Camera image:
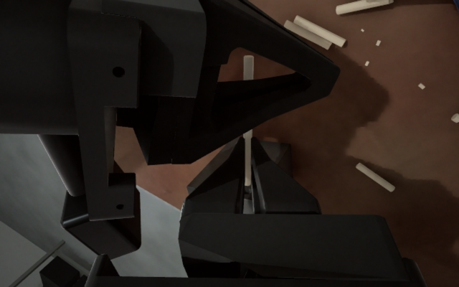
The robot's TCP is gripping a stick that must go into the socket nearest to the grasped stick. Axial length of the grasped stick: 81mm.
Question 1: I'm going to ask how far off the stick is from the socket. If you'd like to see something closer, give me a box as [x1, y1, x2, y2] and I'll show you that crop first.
[200, 110, 300, 210]
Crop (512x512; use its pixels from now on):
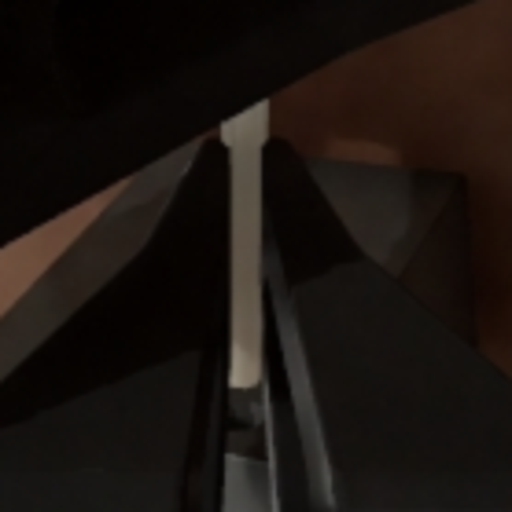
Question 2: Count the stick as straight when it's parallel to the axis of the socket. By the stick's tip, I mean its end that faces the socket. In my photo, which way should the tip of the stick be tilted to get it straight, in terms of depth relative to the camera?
Toward the camera
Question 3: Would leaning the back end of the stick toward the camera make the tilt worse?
Yes
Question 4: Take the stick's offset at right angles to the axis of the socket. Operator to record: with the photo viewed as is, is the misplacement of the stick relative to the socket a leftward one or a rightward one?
Rightward
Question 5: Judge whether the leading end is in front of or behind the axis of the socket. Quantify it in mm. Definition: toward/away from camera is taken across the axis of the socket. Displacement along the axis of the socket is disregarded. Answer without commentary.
4.0 mm behind
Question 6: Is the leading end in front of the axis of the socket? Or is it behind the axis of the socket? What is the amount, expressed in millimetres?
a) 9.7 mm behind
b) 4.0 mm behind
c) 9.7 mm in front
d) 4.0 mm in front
b
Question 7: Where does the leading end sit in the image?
(241, 378)
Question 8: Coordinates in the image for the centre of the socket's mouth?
(239, 415)
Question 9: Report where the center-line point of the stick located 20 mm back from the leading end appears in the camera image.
(242, 247)
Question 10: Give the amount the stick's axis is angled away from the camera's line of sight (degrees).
50
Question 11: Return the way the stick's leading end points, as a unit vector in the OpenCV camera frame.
[0.02, 0.85, 0.53]
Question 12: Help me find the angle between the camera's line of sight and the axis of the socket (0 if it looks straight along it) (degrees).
52
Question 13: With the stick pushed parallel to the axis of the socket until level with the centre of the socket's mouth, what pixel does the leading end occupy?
(243, 394)
